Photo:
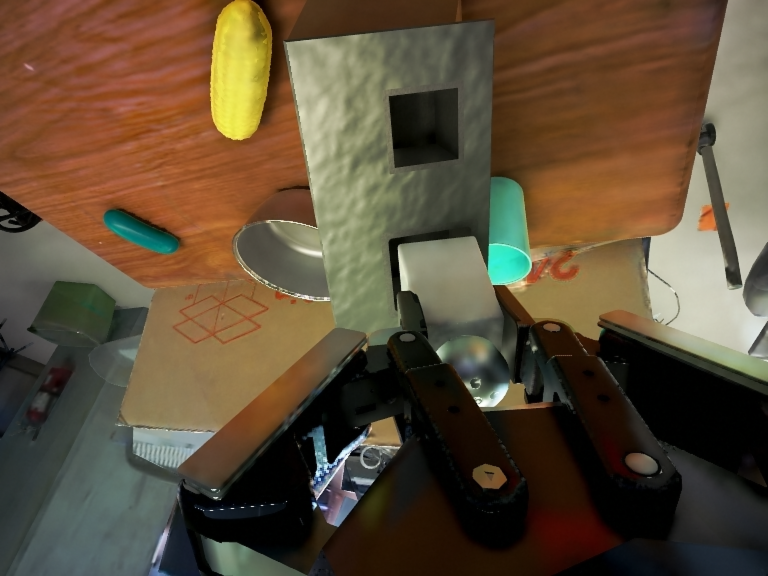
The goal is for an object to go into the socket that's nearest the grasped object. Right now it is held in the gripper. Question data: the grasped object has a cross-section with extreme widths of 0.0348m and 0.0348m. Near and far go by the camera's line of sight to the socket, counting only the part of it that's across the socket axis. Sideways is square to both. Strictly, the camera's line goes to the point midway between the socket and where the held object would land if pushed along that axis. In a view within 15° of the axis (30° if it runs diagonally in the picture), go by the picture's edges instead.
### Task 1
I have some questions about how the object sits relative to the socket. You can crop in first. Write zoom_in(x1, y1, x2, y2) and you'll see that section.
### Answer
zoom_in(320, 140, 640, 460)
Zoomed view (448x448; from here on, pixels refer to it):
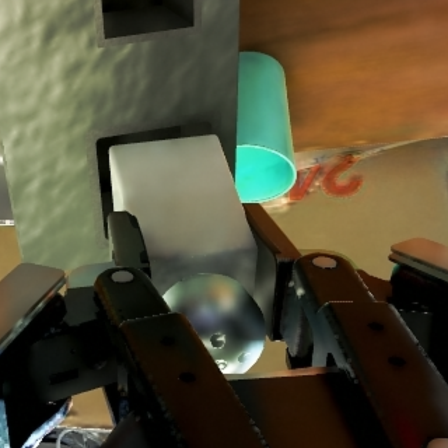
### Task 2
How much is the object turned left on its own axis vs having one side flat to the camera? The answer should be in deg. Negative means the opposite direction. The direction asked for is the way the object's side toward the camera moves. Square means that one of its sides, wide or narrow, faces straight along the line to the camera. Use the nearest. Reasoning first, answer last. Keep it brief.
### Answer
Across its leading end, its midline runs from (112,191) to (216,180)
Square to the camera, that would run from (114,201) to (215,170)
So it's rolled about 13° right
So: -13
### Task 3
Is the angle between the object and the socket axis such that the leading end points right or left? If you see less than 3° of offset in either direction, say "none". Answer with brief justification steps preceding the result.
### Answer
Leading end at (164,186)
50 mm back along its center line: (194,282)
If it were straight, that would be at (217,271)
The difference has a component of 25.6 px left
At about 3.86 px/mm, that's 25.6 / 3.86 = 6.6 mm
Its tail end leans asin(6.6 / 50) = 8° that way, so its leading end points right
So: right
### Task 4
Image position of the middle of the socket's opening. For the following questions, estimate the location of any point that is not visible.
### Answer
(156,182)
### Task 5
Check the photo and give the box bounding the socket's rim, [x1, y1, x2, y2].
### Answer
[95, 120, 211, 240]
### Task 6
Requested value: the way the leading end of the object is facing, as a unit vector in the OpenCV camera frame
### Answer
[-0.05, -0.53, 0.84]
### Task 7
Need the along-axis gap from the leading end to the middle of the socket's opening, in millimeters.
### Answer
3.2
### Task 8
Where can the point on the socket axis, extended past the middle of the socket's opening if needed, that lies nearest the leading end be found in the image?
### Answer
(159,186)
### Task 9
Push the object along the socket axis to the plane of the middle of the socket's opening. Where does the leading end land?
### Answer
(161,181)
